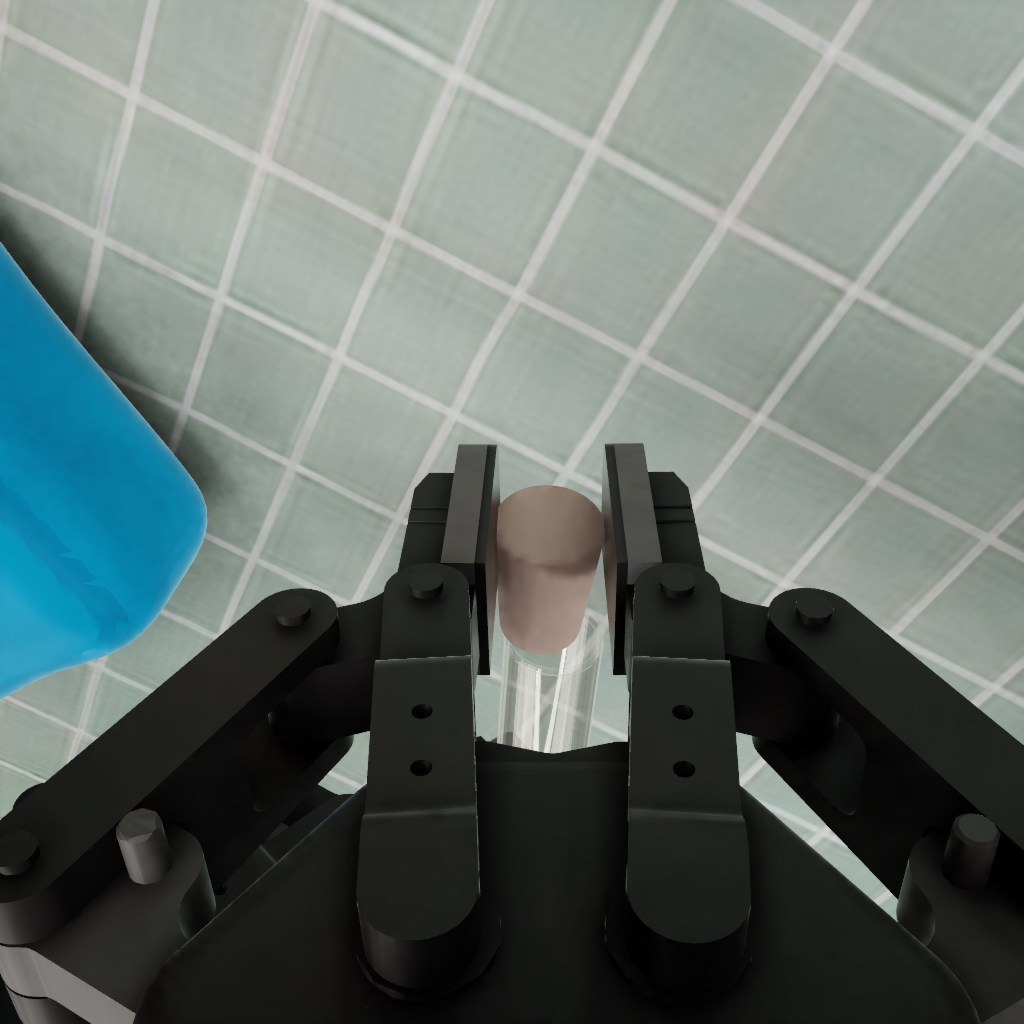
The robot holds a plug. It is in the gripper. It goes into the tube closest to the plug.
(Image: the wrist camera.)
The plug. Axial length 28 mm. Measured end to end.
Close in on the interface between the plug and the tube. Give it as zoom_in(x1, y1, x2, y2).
zoom_in(390, 440, 650, 700)
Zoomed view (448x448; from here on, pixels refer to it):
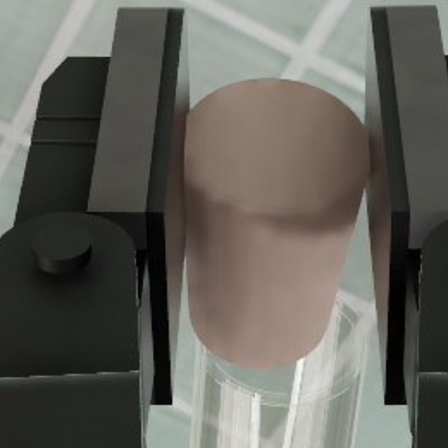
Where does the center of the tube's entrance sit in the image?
(282, 336)
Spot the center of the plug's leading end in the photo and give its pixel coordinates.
(258, 315)
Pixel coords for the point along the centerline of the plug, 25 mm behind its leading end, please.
(273, 160)
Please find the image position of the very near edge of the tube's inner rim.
(277, 391)
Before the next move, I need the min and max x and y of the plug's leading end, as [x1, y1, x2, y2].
[188, 262, 328, 372]
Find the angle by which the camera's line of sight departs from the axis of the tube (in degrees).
45 deg
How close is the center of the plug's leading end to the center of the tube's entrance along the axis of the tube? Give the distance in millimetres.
2 mm
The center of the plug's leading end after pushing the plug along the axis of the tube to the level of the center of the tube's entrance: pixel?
(257, 331)
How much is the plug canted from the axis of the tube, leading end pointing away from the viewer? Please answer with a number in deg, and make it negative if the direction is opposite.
+7
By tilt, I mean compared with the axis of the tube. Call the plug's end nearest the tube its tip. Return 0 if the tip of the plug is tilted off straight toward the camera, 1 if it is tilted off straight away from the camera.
1
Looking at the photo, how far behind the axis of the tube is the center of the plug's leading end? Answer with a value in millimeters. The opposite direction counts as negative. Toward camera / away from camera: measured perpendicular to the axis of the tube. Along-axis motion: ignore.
0
